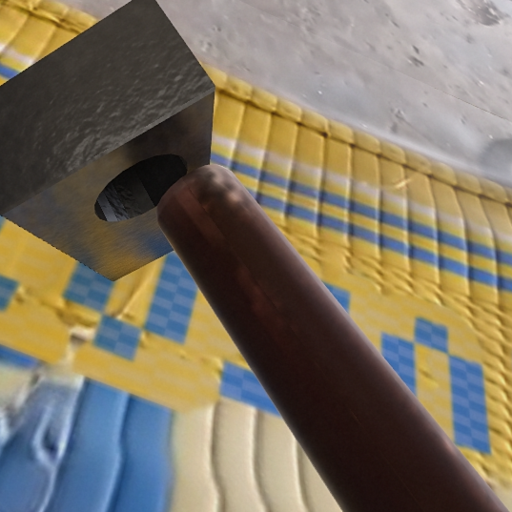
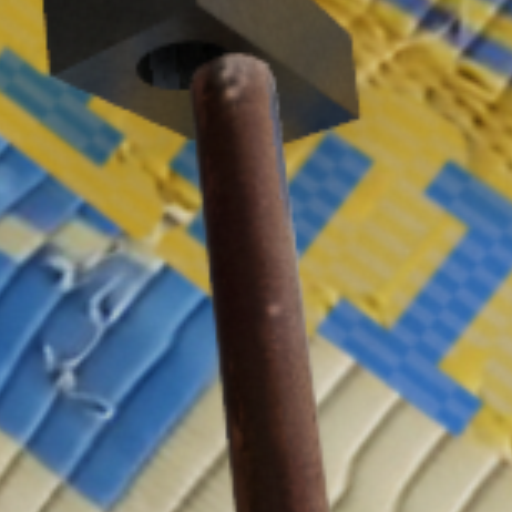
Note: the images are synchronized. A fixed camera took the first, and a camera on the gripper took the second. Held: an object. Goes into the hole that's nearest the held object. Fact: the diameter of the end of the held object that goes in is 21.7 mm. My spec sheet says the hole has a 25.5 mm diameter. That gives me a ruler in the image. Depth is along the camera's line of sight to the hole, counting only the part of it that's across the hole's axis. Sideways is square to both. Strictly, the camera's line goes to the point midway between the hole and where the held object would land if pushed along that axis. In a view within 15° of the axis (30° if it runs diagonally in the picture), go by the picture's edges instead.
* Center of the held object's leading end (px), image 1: [190, 194]
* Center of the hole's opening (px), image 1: [141, 191]
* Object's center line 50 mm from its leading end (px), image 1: [321, 377]
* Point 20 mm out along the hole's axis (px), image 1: [178, 259]
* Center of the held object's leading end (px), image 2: [230, 77]
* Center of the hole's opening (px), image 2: [185, 67]
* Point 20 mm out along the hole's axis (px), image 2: [193, 141]
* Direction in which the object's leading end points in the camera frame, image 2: [-0.11, -0.98, 0.18]
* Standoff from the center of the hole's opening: 5.2 mm
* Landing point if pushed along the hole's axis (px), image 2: [228, 58]
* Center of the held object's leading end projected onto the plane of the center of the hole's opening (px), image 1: [180, 178]
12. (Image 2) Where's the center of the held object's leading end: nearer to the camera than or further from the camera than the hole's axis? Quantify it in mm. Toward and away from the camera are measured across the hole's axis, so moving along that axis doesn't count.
Nearer, 2.1 mm
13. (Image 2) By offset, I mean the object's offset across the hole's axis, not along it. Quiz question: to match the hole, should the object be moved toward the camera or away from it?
Away from it
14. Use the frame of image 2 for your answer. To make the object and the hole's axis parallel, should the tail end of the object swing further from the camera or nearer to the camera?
Further
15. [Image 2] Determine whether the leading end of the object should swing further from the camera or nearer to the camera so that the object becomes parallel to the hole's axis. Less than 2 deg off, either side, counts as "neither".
Nearer
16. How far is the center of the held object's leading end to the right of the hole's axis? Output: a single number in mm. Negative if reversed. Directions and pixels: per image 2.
11.3
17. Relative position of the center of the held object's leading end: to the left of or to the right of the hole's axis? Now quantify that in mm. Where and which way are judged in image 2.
Right, 11.3 mm
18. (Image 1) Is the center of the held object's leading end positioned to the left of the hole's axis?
No
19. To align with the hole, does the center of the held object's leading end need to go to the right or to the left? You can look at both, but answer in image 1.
Left
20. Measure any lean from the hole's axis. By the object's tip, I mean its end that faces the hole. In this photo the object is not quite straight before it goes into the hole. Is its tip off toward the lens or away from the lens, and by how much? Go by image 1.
Away from the lens, 4°
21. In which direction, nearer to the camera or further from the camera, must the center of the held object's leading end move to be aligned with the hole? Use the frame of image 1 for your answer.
Nearer
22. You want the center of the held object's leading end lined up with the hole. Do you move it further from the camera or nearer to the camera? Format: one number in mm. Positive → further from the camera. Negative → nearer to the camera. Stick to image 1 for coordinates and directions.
-5.6
